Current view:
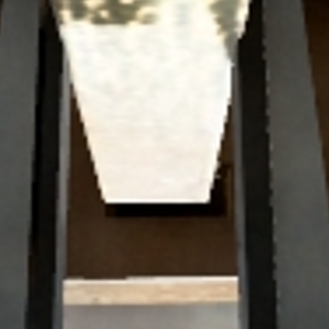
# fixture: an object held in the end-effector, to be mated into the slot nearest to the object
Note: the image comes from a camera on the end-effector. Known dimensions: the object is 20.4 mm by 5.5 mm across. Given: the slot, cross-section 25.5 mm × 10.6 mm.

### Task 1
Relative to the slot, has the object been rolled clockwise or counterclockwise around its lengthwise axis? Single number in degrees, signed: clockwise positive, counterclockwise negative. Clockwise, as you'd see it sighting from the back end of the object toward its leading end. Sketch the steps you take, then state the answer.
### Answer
Across its leading end, its midline runs from (104, 189) to (208, 189)
Matched to the slot, that would run from (104, 190) to (207, 188)
So it's rolled about 1° clockwise
Answer: 1

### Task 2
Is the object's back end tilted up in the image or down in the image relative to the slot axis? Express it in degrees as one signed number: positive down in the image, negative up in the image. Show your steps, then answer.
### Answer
Leading end at (155, 189)
50 mm back along its center line: (154, 130)
If it were straight, that would be at (147, 161)
The difference has a component of 31.1 px up in the image
At about 6.35 px/mm, that's 31.1 / 6.35 = 4.9 mm
Its back end leans asin(4.9 / 50) = 6° that way, so its leading end points down in the image
Answer: -6

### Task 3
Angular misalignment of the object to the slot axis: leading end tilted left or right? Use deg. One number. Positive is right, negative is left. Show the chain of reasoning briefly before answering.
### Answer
Leading end at (155, 189)
50 mm back along its center line: (154, 130)
If it were straight, that would be at (147, 161)
The difference has a component of 6.6 px right
At about 6.4 px/mm, that's 6.6 / 6.4 = 1.0 mm
Its back end leans asin(1.0 / 50) = 1° that way, so its leading end points left
Answer: -1

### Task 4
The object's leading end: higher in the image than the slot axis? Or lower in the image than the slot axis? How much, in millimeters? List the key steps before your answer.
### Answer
Leading end at (155, 189), slot at (167, 190)
Gap along the axis ≈ 4.4 mm
Pushed straight in, it lands at (156, 191)
Its miss has a component of 0.9 px down in the image
Scale that way ≈ 4.99 px/mm
Offset = 0.9 / 4.99 = 0.2 mm
Answer: Lower, 0.2 mm

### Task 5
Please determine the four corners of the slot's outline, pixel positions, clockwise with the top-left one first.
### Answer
(104, 165), (231, 162), (232, 215), (104, 218)

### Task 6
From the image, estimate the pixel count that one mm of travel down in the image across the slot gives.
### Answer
5.0

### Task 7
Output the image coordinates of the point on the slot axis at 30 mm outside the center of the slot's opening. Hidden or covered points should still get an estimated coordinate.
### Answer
(165, 175)
